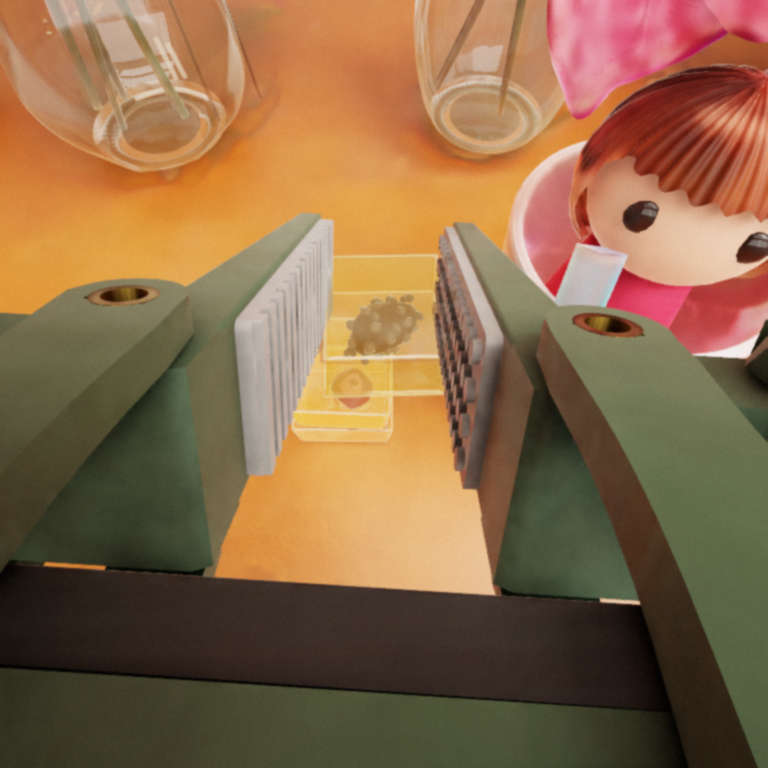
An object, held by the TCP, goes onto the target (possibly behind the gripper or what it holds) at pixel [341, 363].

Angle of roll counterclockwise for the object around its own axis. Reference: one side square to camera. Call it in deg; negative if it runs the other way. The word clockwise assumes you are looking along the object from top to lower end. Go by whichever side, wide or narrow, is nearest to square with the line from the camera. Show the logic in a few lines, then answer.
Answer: Across its lower end, its midline runs from (324, 342) to (440, 340)
Square to the camera, that would run from (324, 339) to (440, 343)
So it's rolled about 4° counterclockwise
=> +4

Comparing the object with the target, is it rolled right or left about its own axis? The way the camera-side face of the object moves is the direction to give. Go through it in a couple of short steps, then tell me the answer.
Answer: Across its lower end, its midline runs from (324, 342) to (440, 340)
Matched to the target, that would run from (324, 339) to (440, 344)
So it's rolled about 4° right
=> Right

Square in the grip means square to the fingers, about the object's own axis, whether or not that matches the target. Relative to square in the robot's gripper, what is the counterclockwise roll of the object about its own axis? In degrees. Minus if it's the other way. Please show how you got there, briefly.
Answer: Across its lower end, its midline runs from (324, 342) to (440, 340)
Square in the fingers, that would run from (324, 338) to (440, 345)
So it's rolled about 6° counterclockwise
=> +6

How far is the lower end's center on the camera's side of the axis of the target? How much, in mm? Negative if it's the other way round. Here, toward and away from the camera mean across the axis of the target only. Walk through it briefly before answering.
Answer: Lower end at (382, 341), target at (341, 363)
Gap along the axis ≈ 21.2 mm
Pushed straight on, it lands at (381, 377)
Its miss has a component of 15.7 px towards the camera
Scale that way ≈ 3.09 px/mm
Offset = 15.7 / 3.09 = 5.1 mm
=> +5.1

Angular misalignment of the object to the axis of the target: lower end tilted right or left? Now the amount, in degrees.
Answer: 0 degrees
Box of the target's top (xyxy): [284, 314, 394, 416]
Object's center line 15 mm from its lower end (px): (383, 304)
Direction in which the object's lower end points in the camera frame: [-0.02, 0.48, 0.88]
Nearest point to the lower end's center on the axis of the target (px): (337, 326)
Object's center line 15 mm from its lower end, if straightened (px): (383, 309)
